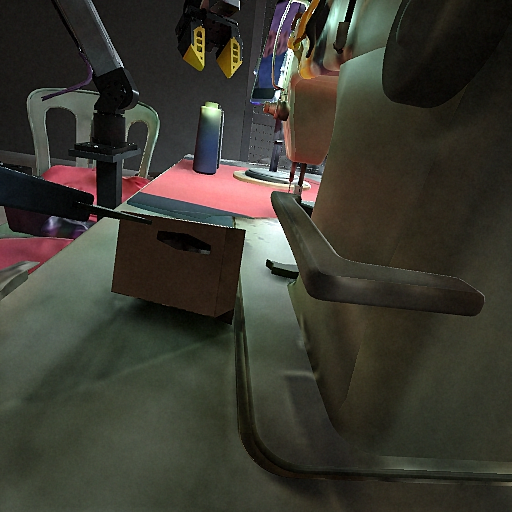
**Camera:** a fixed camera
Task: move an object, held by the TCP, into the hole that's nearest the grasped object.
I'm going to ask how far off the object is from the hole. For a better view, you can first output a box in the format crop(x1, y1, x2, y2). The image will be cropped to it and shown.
crop(0, 80, 260, 340)
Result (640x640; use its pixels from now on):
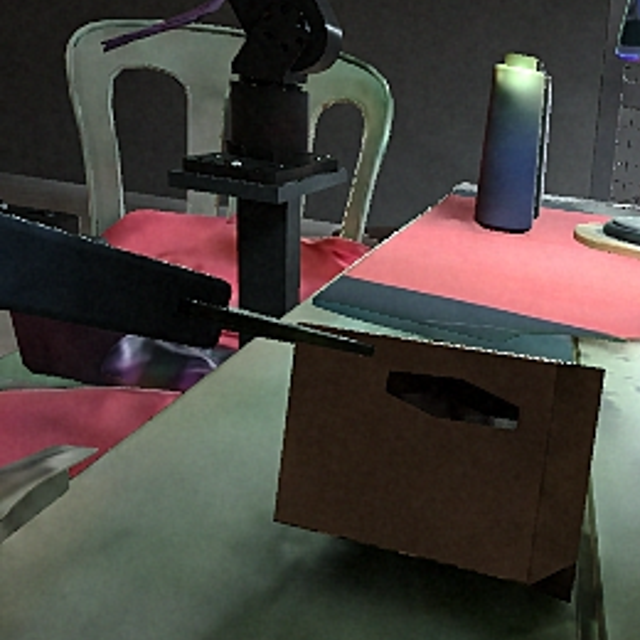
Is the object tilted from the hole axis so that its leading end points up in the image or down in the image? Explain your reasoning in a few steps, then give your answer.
Leading end at (334, 345)
30 mm back along its center line: (140, 297)
If it were straight, that would be at (152, 324)
The difference has a component of 26.2 px up in the image
At about 9.23 px/mm, that's 26.2 / 9.23 = 2.8 mm
Its back end leans asin(2.8 / 30) = 5° that way, so its leading end points down in the image
So: Down
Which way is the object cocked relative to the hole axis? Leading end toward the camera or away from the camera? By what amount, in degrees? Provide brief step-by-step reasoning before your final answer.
If it were straight, the object would be seen about 38° from end-on
It's seen about 43° from end-on
Its back end leans 43 - 38 = 5° away from the camera, so its leading end points toward the camera
So: 5° toward
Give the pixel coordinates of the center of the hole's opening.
(450, 398)
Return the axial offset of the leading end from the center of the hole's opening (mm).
30.4
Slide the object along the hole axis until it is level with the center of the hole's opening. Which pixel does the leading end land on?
(446, 358)
